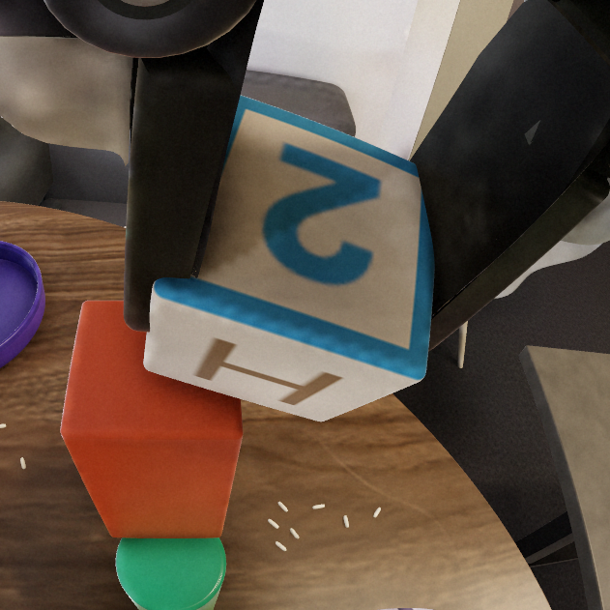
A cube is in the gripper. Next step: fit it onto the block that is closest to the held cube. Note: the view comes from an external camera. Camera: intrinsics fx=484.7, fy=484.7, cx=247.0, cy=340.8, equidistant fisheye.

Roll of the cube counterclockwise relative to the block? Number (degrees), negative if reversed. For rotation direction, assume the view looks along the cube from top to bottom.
-14
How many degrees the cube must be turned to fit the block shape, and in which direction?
14° counterclockwise
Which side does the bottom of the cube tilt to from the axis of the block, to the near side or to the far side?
far side
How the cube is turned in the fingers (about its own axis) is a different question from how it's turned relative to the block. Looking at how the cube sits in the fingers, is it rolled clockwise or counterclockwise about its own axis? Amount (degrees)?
13° clockwise
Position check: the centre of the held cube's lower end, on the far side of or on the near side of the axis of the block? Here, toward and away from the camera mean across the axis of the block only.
far side
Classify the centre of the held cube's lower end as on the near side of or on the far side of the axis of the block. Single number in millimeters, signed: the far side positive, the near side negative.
+5.0
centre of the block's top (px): [153, 359]
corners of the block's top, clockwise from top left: [81, 297], [234, 298], [245, 436], [56, 434]
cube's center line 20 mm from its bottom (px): [295, 258]
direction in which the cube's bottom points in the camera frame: [-0.23, 0.30, 0.92]
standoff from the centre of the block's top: 8.0 mm
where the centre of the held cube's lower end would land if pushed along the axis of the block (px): [251, 342]
